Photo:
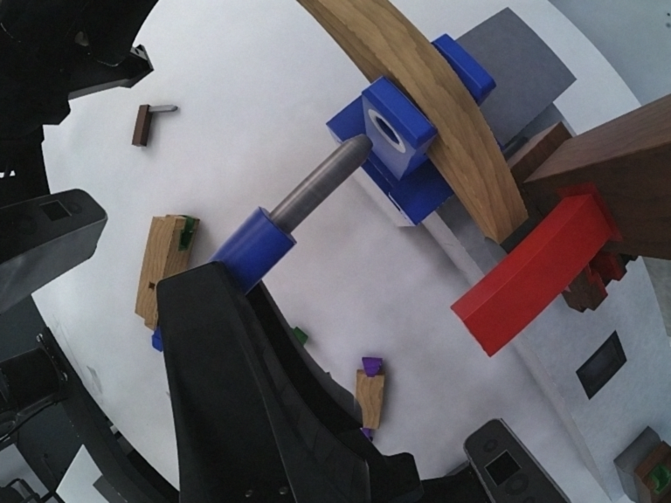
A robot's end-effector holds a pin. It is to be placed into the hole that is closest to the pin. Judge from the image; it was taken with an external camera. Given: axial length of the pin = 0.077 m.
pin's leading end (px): (368, 139)
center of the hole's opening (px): (386, 130)
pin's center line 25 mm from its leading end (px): (302, 200)
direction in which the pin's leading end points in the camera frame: [0.72, -0.69, -0.05]
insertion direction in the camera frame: [0.76, -0.63, -0.16]
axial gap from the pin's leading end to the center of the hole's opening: 0.0050 m
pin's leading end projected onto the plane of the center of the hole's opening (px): (381, 128)
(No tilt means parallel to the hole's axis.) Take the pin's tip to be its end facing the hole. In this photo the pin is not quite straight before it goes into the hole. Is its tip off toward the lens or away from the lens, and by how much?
Away from the lens, 7.1°
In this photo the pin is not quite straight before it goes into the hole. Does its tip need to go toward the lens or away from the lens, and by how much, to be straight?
Toward the lens, 7.1°
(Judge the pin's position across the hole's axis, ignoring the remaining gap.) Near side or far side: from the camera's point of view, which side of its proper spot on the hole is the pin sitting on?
Far side
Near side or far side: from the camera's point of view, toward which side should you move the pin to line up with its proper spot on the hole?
Near side
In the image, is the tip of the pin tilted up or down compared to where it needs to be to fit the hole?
up
